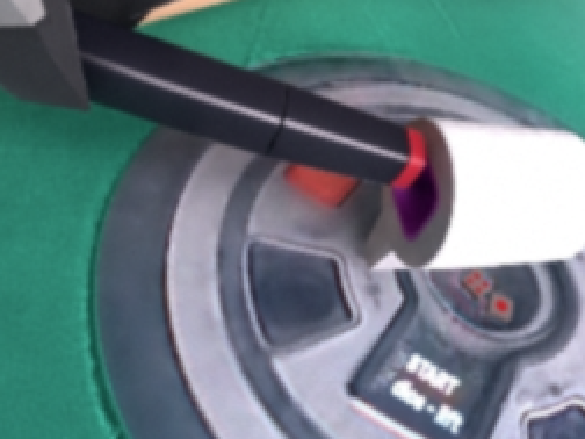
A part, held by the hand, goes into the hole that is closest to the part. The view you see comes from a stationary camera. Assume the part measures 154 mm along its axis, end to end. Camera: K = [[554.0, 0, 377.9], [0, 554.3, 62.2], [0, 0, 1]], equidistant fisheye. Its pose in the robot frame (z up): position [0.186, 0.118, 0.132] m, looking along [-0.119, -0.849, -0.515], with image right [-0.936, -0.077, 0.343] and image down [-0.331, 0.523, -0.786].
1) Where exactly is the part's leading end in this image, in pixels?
(414, 161)
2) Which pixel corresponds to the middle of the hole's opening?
(413, 192)
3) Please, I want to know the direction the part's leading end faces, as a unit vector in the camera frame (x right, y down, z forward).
[0.89, 0.32, 0.33]
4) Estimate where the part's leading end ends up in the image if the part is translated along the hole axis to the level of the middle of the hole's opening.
(418, 161)
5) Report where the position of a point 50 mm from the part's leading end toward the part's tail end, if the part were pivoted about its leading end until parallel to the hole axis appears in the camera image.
(213, 143)
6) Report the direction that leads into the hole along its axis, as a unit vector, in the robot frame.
[-0.94, -0.33, 0.00]
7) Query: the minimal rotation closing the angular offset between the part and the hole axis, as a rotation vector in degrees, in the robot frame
[-2, 6, 9]
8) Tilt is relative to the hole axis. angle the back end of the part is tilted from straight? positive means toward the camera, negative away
-2°
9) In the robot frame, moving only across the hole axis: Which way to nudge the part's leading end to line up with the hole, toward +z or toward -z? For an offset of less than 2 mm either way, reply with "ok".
-z
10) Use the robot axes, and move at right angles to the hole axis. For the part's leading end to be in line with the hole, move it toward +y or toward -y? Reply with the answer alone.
+y
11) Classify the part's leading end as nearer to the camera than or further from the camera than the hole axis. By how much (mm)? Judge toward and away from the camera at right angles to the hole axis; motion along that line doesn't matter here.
Nearer, 2 mm
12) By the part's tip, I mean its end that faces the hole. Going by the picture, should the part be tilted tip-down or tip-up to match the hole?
tip-up
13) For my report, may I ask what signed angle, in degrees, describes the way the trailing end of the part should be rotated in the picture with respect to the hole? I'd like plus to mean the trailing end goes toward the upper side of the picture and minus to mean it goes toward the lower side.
-11°
